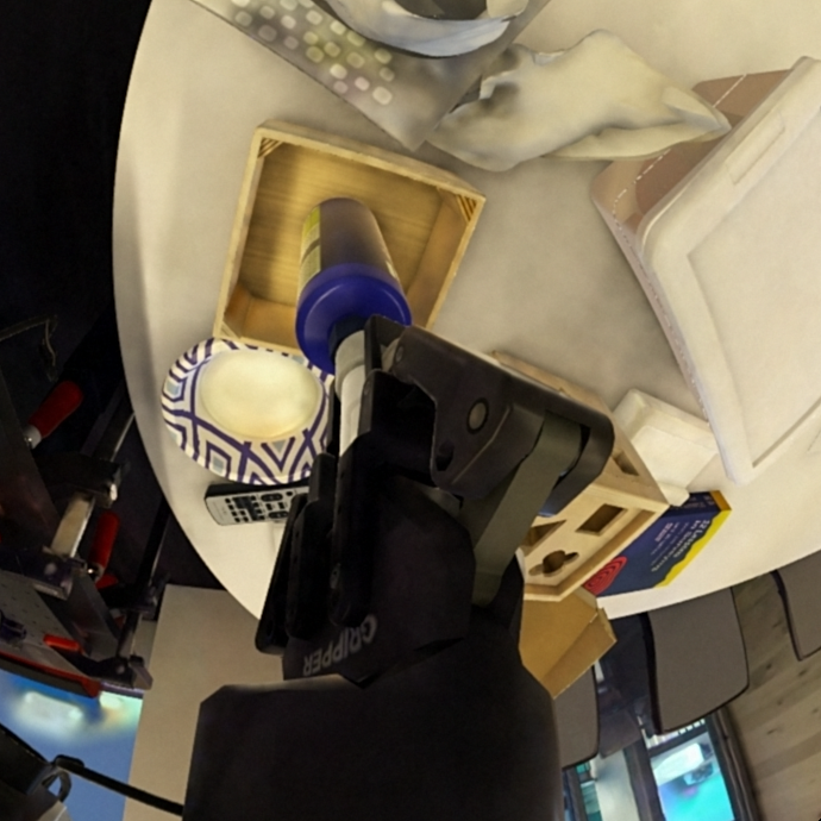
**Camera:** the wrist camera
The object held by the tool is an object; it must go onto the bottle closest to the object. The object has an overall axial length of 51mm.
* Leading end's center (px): x=371, y=359
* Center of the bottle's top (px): x=357, y=356
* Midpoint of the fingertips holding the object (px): x=372, y=358
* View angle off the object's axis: 37 deg
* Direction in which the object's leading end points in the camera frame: [0.06, -0.59, 0.80]
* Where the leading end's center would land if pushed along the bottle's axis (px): x=371, y=354
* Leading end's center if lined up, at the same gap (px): x=358, y=360
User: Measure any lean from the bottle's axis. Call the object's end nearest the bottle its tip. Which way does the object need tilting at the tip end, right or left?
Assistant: Left
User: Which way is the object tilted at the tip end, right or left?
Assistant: Right
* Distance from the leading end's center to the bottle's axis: 5.2 mm
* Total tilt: 5 deg
